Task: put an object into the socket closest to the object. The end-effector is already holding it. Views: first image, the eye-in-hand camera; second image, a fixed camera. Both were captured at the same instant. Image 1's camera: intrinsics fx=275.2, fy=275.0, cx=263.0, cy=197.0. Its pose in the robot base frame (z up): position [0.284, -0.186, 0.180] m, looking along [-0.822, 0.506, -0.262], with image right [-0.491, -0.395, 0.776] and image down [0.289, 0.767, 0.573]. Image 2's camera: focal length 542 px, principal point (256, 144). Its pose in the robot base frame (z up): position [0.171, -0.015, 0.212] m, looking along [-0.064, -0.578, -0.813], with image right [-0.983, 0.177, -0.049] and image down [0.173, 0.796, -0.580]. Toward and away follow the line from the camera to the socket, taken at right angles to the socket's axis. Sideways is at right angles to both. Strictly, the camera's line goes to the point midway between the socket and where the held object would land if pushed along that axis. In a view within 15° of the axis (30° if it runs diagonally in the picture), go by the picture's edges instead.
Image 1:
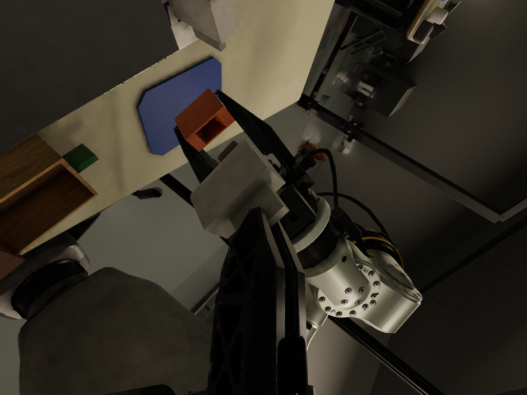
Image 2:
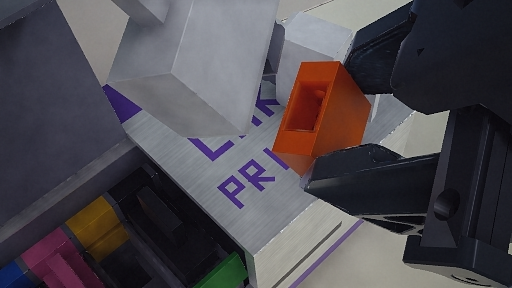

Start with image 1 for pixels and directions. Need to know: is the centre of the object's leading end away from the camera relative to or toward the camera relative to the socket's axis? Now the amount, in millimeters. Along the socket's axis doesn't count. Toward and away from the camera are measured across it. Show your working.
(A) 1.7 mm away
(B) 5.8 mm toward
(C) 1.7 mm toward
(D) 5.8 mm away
Image 1: leading end at (228, 149), socket at (211, 129)
Image 2: leading end at (273, 58), socket at (306, 105)
Let g be the gap along the axis, d the offset away from image 1's camera, and s the offset to the right in image 1
s ≈ 2.0 mm
In image 1 it looks 14.6 mm out along the axis: 0.55 g + 0.83 d - 0.01 s = 14.6
In image 2 it looks 15.4 mm out along the axis: 0.66 g - 0.67 d + 0.34 s = 15.4
Solving: g = 24.0 mm, d = 1.7 mm
=> A
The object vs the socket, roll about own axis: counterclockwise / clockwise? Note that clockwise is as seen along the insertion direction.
counterclockwise
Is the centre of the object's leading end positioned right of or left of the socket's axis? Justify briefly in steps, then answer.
Leading end at (228, 149), socket at (211, 129)
Gap along the axis ≈ 24.1 mm
Pushed straight in, it lands at (214, 129)
Its miss has a component of 3.1 px right
Scale that way ≈ 1.56 px/mm
Offset = 3.1 / 1.56 = 2.0 mm
=> right
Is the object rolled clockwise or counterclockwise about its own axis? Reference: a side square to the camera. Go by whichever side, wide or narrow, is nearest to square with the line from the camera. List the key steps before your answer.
Across its leading end, its midline runs from (220, 157) to (235, 142)
Square to the camera, that would run from (219, 155) to (236, 143)
So it's rolled about 15° counterclockwise
=> counterclockwise
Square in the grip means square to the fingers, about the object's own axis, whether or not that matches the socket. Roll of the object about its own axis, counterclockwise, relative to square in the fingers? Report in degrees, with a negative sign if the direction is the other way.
0
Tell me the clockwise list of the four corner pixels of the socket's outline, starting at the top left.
(196, 132), (215, 116), (225, 126), (206, 142)
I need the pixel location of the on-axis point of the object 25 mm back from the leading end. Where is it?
(245, 174)
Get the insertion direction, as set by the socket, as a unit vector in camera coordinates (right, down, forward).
[-0.44, -0.64, 0.63]
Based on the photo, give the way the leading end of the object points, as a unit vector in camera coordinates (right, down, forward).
[-0.44, -0.64, 0.63]
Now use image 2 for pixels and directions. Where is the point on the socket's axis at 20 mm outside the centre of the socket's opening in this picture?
(273, 71)
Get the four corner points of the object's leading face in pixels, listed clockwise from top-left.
(267, 40), (287, 37), (279, 76), (258, 79)
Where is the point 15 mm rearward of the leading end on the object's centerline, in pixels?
(243, 25)
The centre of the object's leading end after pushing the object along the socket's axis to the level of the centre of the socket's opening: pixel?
(313, 101)
